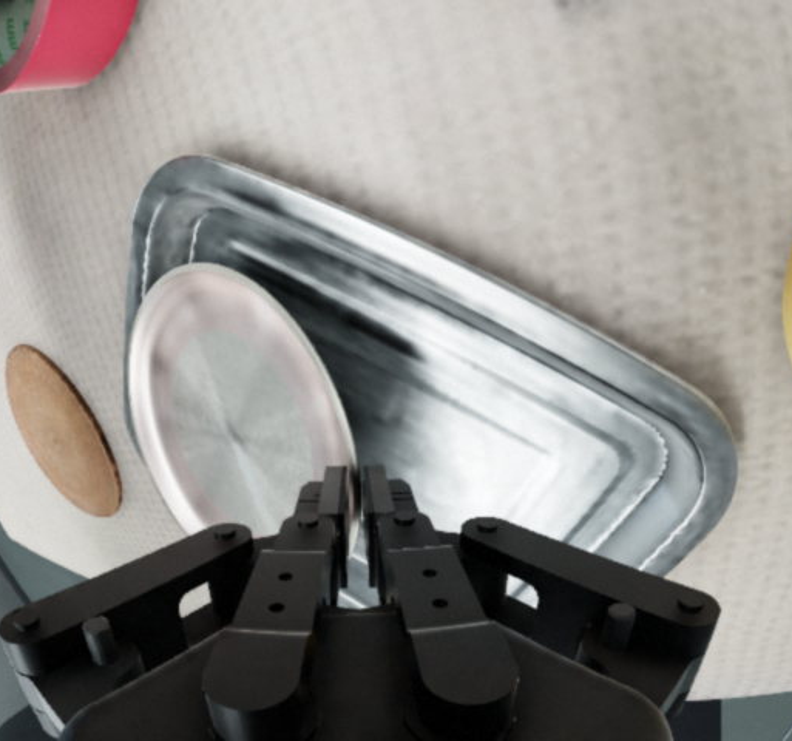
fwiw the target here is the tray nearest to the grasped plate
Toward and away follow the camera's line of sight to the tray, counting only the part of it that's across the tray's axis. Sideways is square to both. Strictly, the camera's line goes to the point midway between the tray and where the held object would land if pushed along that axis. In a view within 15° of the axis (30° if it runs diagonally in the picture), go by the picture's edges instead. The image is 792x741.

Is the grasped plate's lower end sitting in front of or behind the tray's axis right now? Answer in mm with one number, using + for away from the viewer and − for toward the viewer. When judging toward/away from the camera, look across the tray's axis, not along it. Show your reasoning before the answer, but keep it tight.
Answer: Leading end at [233, 437], tray at [350, 468]
Gap along the axis ≈ 13.8 mm
Pushed straight in, it lands at [253, 421]
Its miss has a component of 35.6 px away from the viewer
Scale that way ≈ 1.65 px/mm
Offset = 35.6 / 1.65 = 21.6 mm
So: 21.6
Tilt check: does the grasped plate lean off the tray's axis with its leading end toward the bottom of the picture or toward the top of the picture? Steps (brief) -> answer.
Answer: Leading end at [233, 437]
10 mm back along its center line: [215, 444]
If it were straight, that would be at [218, 449]
The difference has a component of 5.9 px toward the top of the picture
At about 2.5 px/mm, that's 5.9 / 2.5 = 2.4 mm
Its tail end leans asin(2.4 / 10) = 14° that way, so its leading end points toward the bottom of the picture
So: Down
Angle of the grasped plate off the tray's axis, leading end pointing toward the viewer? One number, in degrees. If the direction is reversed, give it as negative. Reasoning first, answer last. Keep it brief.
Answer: Leading end at [233, 437]
10 mm back along its center line: [215, 444]
If it were straight, that would be at [218, 449]
The difference has a component of 0.1 px away from the viewer
At about 1.48 px/mm, that's 0.1 / 1.48 = 0.1 mm
Its tail end leans asin(0.1 / 10) = 1° that way, so its leading end points toward the viewer
So: 1
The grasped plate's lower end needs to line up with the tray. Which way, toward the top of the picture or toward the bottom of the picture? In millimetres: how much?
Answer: Down, 42.2 mm
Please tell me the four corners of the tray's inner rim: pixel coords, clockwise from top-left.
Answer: [157, 170], [736, 462], [503, 679], [137, 454]
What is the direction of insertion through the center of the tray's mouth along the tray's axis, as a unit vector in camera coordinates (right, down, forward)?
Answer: [0.42, -0.40, 0.81]
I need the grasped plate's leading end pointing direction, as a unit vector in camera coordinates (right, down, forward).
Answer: [0.58, -0.23, 0.78]
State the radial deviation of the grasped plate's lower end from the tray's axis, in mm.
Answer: 47.4 mm
